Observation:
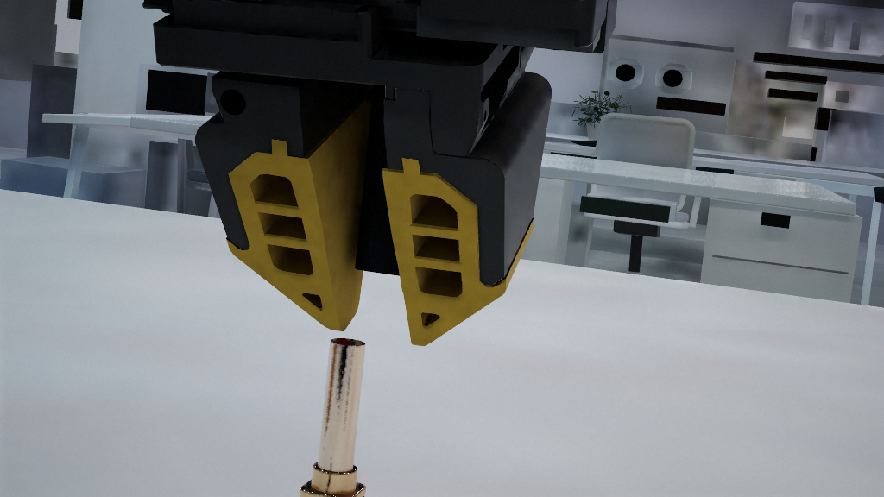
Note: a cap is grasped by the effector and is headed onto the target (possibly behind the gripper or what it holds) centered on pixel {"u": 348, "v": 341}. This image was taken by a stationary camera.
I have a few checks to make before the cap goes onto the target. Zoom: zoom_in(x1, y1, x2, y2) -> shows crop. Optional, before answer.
zoom_in(240, 200, 440, 400)
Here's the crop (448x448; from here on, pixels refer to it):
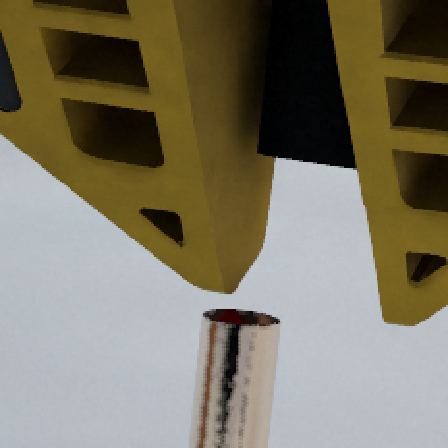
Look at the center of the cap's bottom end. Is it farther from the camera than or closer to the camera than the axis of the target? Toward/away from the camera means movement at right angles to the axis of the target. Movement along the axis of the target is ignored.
Closer
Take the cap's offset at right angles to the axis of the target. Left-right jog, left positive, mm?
8.5 mm
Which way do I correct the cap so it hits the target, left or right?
left
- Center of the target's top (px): (241, 317)
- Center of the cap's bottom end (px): (333, 156)
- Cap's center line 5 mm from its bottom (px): (337, 112)
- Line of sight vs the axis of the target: 79°
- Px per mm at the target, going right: 8.7
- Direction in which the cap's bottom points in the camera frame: [-0.10, 0.99, 0.12]
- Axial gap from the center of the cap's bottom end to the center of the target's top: 19.9 mm
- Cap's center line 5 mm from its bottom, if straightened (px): (337, 112)
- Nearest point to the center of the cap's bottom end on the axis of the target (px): (258, 145)
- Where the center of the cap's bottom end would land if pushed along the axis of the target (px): (315, 328)
